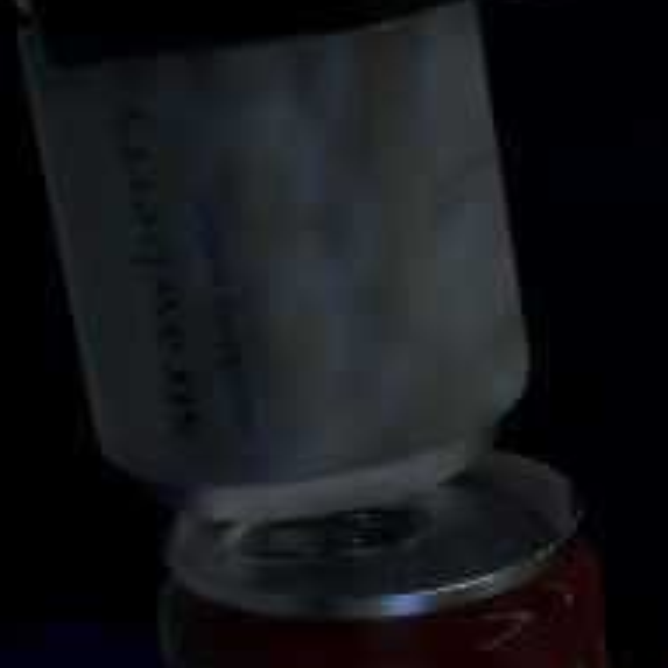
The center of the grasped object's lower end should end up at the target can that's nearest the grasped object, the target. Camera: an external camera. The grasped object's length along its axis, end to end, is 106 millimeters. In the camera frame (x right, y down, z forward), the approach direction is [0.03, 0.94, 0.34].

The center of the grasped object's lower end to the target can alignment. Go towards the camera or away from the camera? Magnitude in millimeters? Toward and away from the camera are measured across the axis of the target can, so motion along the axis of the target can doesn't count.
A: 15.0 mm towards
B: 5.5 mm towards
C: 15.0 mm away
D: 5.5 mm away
A

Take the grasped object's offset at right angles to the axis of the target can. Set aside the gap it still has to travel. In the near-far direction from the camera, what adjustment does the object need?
Move it nearer the camera.

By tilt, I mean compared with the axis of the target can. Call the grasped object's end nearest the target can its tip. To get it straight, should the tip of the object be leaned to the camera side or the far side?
Lean it 3° to the far side.

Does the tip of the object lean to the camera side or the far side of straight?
It leans to the camera side, by 3°.

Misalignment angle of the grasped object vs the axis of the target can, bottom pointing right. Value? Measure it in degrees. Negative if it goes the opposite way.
5
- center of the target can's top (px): (376,515)
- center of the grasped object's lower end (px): (326,459)
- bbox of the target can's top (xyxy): [168, 441, 583, 599]
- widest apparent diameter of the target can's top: 417 px
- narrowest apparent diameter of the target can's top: 155 px
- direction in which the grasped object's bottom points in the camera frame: [0.12, 0.94, 0.31]
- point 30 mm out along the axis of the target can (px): (358,294)
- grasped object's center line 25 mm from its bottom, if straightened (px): (310,281)
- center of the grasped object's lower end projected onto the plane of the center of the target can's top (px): (327,477)
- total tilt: 5°
